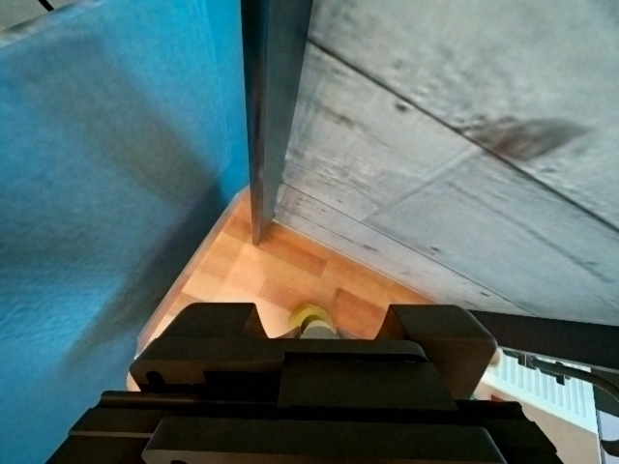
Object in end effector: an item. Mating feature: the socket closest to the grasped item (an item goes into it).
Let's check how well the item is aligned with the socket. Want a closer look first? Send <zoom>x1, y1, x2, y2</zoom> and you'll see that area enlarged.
<zoom>270, 290, 370, 390</zoom>
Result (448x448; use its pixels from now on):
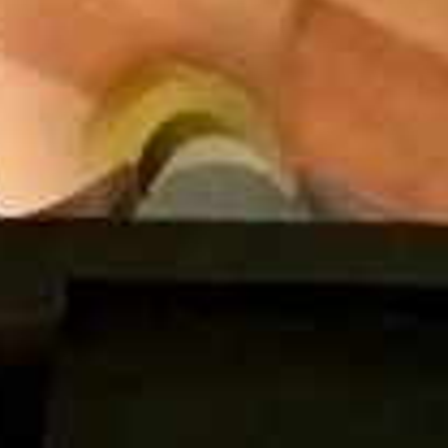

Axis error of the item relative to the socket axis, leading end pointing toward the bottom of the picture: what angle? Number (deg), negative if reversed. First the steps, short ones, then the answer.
Leading end at (215, 205)
20 mm back along its center line: (216, 216)
If it were straight, that would be at (242, 228)
The difference has a component of 13.2 px toward the top of the picture
At about 5.33 px/mm, that's 13.2 / 5.33 = 2.5 mm
Its back end leans asin(2.5 / 20) = 7° that way, so its leading end points toward the bottom of the picture
Answer: 7

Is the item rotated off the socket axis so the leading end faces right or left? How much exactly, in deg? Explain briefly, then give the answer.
Leading end at (215, 205)
20 mm back along its center line: (216, 216)
If it were straight, that would be at (242, 228)
The difference has a component of 24.8 px left
At about 4.51 px/mm, that's 24.8 / 4.51 = 5.5 mm
Its back end leans asin(5.5 / 20) = 16° that way, so its leading end points right
Answer: 16 deg right
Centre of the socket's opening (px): (194, 175)
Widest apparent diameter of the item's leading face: 143 px
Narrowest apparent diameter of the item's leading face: 123 px
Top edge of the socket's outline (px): (194, 110)
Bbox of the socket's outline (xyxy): [136, 110, 250, 243]
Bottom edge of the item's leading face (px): (216, 278)
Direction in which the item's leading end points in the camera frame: [0.04, 0.39, 0.92]
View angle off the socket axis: 19 deg

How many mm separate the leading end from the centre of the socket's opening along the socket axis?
Can't tell exactly at this size: about 15 to 41 mm. A closer look would help.
